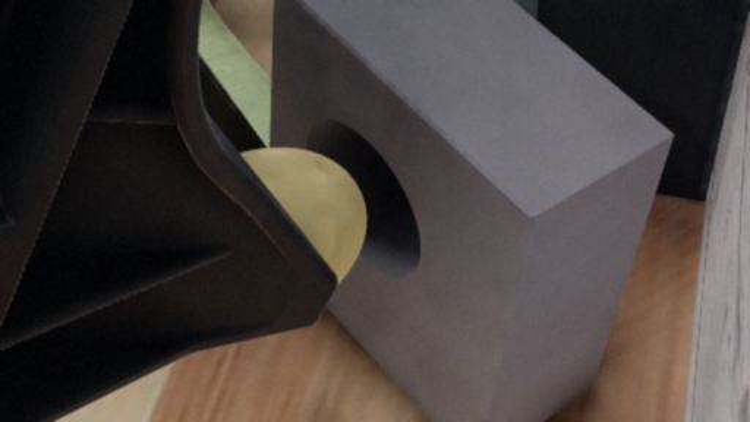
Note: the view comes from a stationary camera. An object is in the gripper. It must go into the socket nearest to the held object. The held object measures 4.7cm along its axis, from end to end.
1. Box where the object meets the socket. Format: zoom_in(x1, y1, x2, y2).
zoom_in(190, 10, 520, 340)
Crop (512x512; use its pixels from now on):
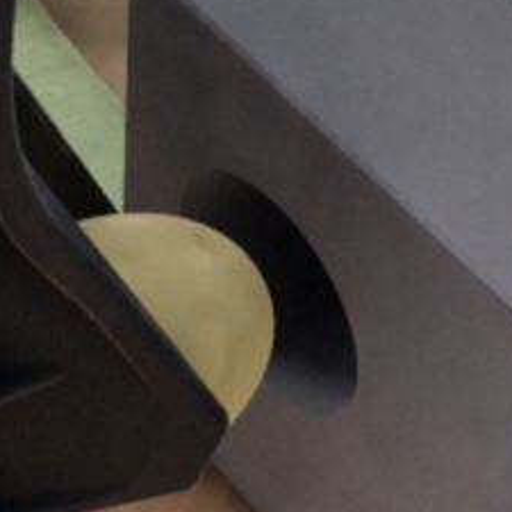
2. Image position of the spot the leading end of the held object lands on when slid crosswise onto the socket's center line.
(250,301)
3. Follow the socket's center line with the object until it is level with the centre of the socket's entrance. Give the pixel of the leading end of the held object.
(266,271)
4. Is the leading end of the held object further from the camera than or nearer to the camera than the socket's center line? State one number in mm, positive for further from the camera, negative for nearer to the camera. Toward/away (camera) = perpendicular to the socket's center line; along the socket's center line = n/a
-3.1
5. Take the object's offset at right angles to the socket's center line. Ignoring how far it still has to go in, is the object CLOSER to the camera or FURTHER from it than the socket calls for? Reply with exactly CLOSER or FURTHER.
CLOSER
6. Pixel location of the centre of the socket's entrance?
(266,293)
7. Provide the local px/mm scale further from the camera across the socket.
3.6
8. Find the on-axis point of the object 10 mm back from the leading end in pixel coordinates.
(187,311)
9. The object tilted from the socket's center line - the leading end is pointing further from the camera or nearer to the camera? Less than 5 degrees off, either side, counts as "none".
none
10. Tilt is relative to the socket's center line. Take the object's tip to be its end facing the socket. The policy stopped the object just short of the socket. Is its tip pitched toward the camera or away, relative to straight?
Its tip is pitched away from the camera.
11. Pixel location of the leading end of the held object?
(251,279)
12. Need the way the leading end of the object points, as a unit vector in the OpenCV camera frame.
[0.77, -0.40, 0.49]
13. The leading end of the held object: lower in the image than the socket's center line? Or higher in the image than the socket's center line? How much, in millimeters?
Higher, 2.5 mm
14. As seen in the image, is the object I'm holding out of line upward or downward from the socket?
upward
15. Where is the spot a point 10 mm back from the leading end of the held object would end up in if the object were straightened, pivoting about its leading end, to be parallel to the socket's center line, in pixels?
(186,313)
